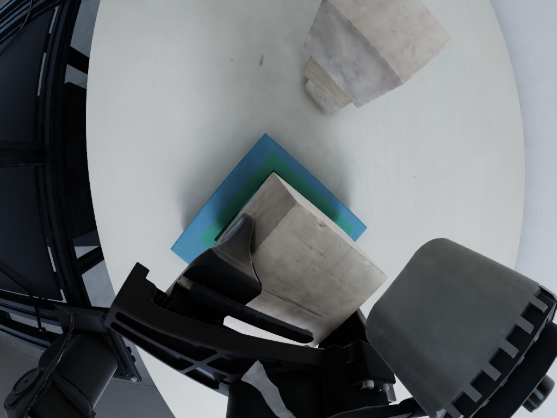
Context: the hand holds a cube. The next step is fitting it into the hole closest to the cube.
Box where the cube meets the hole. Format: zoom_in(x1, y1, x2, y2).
zoom_in(170, 80, 440, 350)
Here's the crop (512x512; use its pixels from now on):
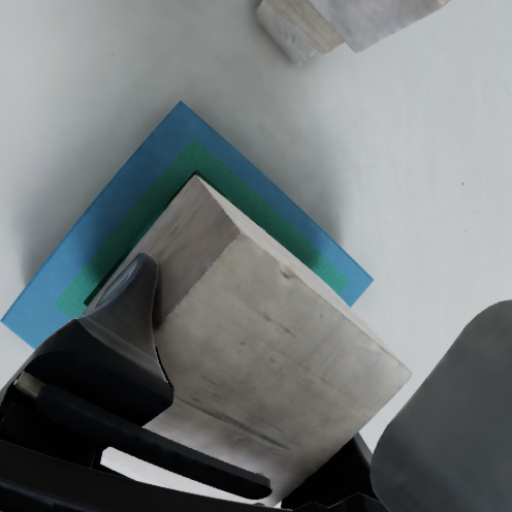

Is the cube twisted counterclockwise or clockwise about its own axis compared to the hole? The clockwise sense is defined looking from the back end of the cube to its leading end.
counterclockwise

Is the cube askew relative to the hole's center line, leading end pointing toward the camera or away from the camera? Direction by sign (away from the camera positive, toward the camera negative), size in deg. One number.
-10

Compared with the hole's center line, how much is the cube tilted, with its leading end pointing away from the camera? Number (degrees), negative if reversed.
-10
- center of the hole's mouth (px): (205, 294)
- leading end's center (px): (206, 298)
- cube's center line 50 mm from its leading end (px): (230, 359)
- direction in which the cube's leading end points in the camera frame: [-0.16, -0.32, 0.93]
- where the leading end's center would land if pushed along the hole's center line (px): (204, 292)
